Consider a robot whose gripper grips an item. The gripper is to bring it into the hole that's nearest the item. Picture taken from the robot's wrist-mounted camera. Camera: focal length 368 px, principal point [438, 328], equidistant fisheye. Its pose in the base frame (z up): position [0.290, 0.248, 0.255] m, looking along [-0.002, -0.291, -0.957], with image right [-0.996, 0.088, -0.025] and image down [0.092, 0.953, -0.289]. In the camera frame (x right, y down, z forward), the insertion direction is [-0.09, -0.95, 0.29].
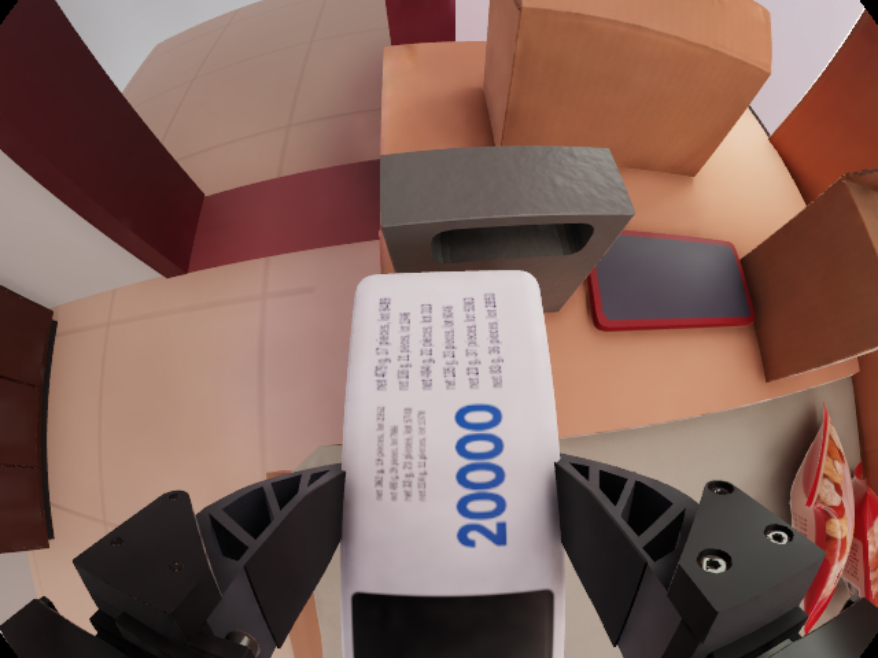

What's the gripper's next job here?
Swing the item's tail end 3° right and 9° away from the camera, pivoting on its leading end. Move the item 29.0 mm right and 7.7 mm away from the camera. Then slide it straight in.

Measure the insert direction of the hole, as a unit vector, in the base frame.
[0.00, -1.00, 0.00]

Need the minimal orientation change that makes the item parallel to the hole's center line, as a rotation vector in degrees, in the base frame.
[-9, 0, 4]

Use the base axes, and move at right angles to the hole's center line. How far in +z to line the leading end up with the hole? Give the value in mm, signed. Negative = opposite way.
-3.3

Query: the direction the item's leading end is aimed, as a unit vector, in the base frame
[-0.07, -0.99, -0.15]

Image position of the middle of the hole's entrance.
[513, 243]

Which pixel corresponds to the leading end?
[447, 283]

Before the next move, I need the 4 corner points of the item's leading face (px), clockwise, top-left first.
[363, 271], [529, 266], [521, 294], [374, 298]

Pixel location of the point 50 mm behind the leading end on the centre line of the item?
[450, 412]

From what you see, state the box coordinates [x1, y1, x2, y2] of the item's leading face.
[363, 266, 529, 298]

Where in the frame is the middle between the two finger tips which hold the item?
[450, 472]

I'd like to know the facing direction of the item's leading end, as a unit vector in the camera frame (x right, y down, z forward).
[-0.01, -0.90, 0.43]

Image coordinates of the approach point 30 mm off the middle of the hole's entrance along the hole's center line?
[526, 310]

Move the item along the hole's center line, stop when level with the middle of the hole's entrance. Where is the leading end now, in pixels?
[442, 244]
